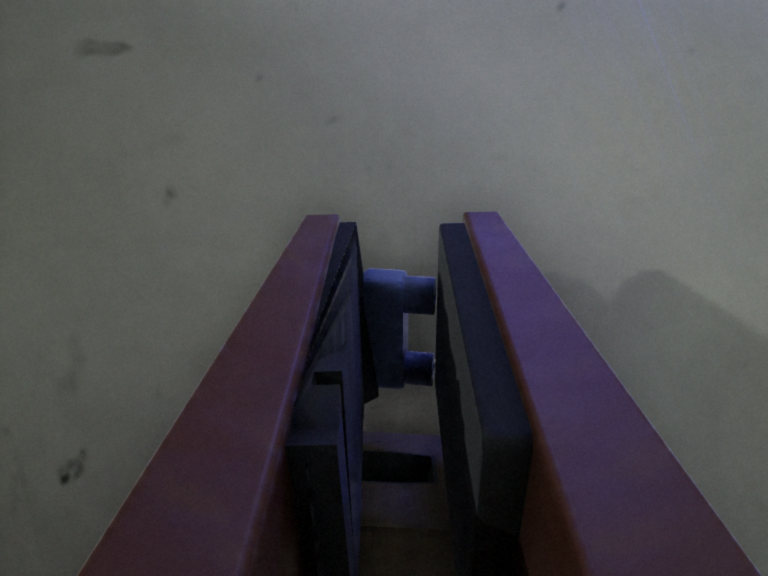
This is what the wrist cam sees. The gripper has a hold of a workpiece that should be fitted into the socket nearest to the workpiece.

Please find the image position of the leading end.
[399, 381]
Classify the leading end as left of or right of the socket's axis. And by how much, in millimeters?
left, 0.7 mm
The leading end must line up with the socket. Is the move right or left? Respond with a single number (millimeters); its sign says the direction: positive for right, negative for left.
+0.7
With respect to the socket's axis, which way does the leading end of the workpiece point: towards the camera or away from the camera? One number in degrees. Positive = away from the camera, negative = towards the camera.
+12
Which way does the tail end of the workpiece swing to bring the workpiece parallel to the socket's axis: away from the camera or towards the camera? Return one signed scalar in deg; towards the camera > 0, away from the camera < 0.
-12
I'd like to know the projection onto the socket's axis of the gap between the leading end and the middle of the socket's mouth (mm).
9.0 mm
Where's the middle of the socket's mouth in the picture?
[395, 466]
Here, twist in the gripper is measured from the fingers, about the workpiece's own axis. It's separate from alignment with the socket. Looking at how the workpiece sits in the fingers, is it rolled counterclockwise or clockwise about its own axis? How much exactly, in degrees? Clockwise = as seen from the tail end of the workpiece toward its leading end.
clockwise, 8°
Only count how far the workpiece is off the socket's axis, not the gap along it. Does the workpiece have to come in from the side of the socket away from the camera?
Yes
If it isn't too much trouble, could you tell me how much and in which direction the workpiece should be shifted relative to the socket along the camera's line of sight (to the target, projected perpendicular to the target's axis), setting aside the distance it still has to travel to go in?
7.6 mm toward the camera
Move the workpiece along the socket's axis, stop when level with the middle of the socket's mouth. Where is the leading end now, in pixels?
[394, 432]
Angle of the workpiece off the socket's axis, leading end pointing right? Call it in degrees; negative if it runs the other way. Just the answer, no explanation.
+5
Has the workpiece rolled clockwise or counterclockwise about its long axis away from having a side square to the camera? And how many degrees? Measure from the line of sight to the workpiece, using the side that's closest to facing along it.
clockwise, 9°
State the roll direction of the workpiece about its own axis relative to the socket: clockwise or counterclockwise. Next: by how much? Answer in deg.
clockwise, 10°
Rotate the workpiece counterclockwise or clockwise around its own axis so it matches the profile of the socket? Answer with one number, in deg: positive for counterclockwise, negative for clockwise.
+10
